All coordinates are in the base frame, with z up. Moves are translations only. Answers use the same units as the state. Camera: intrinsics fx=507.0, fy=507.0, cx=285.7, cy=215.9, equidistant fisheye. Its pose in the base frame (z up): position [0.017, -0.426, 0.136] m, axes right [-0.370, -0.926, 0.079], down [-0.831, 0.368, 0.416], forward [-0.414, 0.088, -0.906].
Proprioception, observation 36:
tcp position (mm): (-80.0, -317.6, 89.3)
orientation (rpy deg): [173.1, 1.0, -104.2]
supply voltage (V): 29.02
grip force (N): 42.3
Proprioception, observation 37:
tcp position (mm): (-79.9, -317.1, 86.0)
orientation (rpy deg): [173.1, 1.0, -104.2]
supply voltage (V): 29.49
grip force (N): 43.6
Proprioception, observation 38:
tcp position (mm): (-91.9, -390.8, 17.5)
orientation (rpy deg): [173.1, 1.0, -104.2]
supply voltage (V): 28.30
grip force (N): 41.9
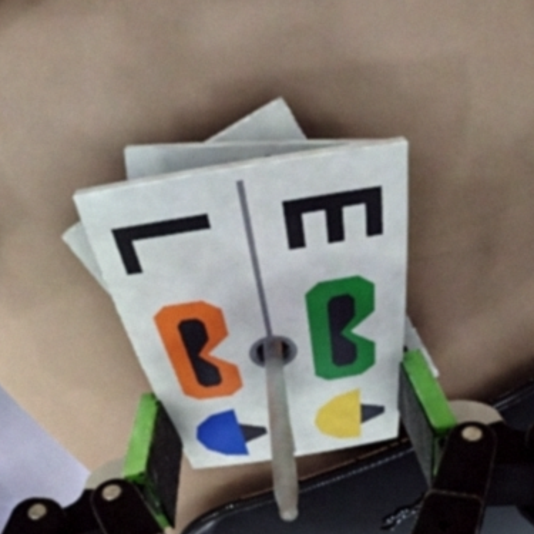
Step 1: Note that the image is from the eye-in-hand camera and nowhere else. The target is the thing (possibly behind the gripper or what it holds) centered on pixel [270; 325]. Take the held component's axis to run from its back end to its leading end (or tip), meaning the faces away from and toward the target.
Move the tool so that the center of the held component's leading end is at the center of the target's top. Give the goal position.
(-94.7, -389.9, 5.3)

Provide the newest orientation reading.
[173.1, 1.0, -104.2]

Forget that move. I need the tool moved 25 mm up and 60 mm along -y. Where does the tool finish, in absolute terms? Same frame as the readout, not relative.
(-91.9, -450.8, 42.5)
